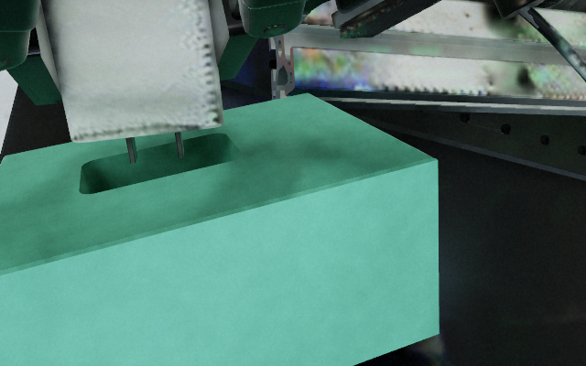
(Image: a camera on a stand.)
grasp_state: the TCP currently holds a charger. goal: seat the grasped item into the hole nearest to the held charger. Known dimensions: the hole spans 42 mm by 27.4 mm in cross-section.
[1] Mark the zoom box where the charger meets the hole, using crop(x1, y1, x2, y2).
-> crop(50, 0, 330, 280)
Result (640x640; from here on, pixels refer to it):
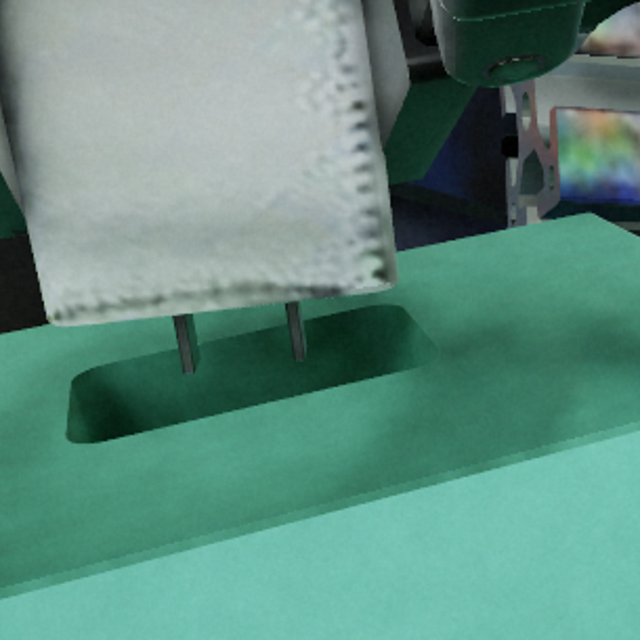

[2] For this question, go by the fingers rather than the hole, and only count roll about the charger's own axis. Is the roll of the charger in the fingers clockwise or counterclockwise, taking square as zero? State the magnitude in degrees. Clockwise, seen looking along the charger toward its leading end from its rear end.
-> 9.8° clockwise

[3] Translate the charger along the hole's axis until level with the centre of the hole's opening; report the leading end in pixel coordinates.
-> (248, 367)

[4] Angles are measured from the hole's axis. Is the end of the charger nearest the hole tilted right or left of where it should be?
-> left

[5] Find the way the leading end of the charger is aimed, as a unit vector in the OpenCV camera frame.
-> [0.07, 0.94, 0.34]

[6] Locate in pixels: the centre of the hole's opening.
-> (251, 365)

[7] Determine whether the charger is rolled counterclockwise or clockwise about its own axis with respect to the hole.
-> clockwise

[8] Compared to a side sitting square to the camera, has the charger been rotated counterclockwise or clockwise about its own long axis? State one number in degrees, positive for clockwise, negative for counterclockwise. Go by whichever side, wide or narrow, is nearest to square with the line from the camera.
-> 6.6

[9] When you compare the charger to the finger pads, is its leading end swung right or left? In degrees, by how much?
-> 0.4° left

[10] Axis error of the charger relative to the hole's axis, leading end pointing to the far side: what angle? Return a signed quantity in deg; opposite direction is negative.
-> -2.8

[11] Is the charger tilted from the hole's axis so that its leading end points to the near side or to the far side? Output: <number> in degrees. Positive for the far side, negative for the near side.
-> -2.8

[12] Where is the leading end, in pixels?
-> (246, 361)

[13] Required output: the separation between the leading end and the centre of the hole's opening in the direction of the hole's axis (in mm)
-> 0.8
